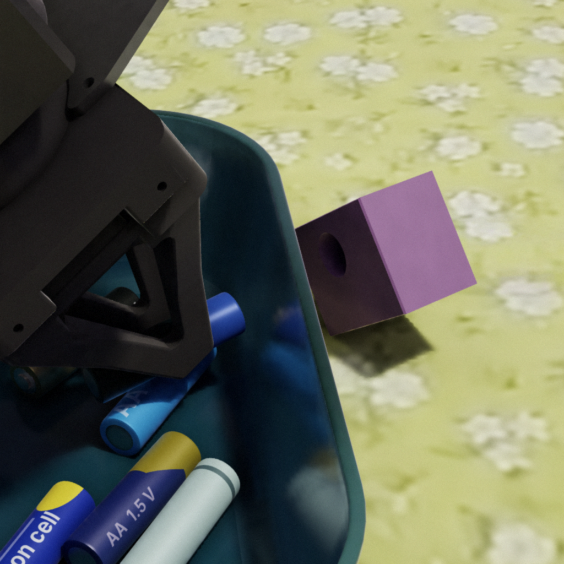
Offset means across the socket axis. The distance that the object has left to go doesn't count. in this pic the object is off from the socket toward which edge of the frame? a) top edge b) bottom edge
b

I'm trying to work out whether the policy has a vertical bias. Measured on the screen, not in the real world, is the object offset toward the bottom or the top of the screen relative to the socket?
Bottom

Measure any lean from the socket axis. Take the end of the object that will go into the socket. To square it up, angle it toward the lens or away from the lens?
Away from the lens

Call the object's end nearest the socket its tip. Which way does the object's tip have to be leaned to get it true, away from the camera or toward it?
Away

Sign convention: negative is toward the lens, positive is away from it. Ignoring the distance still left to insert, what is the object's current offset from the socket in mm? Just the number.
-2

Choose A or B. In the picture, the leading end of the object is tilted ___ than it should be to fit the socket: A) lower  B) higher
B

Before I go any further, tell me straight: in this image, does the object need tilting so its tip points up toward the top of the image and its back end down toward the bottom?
No
